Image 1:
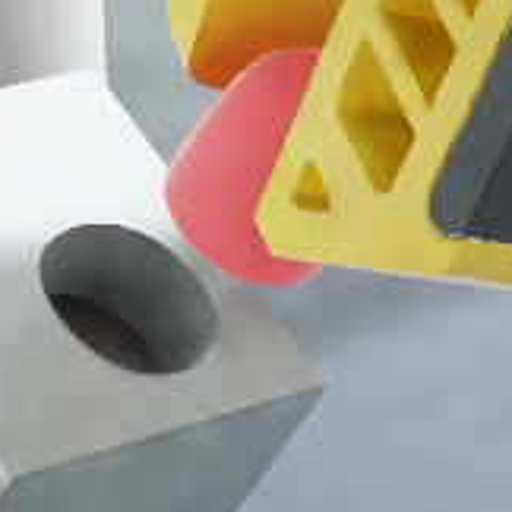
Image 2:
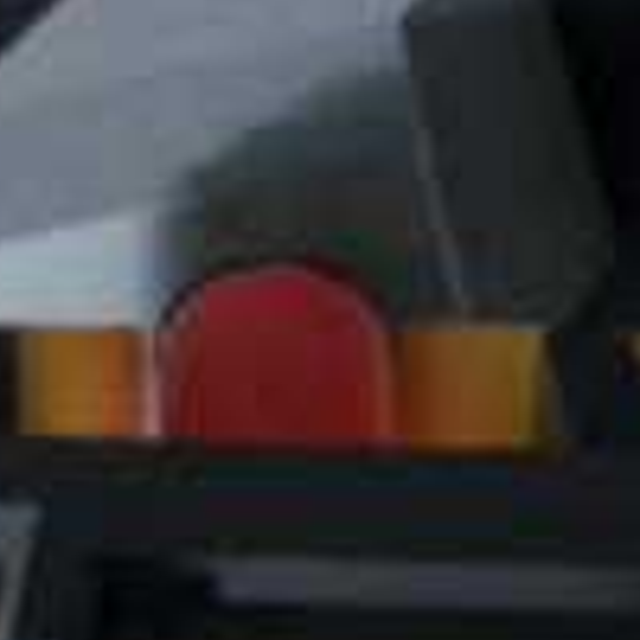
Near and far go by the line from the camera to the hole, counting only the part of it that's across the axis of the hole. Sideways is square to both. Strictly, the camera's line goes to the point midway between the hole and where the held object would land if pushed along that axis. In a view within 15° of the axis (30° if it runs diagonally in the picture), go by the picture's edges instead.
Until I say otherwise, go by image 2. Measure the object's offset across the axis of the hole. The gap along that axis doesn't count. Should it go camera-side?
No.

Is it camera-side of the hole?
Yes.

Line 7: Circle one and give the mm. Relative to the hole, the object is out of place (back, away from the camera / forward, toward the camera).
Forward, toward the camera, 6.4 mm
